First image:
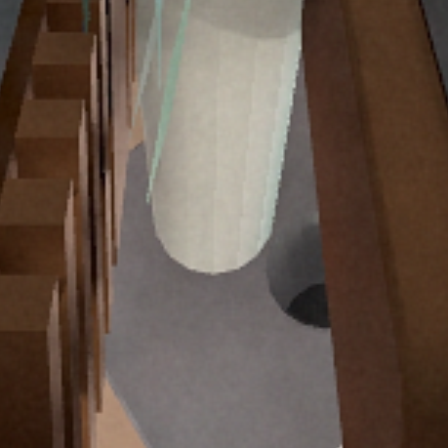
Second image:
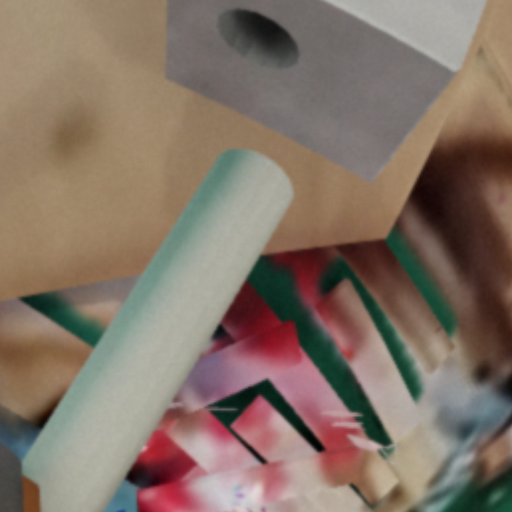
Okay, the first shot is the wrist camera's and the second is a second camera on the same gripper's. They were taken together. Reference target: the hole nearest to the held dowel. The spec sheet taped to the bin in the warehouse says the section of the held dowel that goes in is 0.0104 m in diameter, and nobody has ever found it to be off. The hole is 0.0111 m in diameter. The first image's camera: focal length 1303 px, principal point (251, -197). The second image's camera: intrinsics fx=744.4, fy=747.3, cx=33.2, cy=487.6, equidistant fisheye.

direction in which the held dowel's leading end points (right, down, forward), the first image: [-0.03, 0.55, 0.84]
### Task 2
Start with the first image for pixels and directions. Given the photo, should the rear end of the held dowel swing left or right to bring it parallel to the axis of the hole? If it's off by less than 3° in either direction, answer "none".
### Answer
left
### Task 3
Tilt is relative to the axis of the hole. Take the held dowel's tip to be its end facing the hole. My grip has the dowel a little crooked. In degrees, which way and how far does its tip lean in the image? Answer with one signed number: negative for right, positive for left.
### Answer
5.5°
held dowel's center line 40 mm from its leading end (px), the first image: (218, 30)
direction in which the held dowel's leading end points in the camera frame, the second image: [0.54, -0.84, 0.03]
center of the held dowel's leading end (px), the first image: (213, 214)
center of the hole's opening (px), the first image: (323, 267)
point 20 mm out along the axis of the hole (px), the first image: (314, 189)
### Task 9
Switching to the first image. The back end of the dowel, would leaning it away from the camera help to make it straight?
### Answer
Yes
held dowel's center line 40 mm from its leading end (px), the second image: (90, 442)
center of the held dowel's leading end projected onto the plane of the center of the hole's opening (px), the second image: (304, 85)
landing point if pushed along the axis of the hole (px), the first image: (229, 270)
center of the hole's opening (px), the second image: (257, 39)
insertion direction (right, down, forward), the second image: [0.48, -0.87, -0.09]
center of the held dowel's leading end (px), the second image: (259, 173)
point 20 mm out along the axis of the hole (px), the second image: (189, 161)
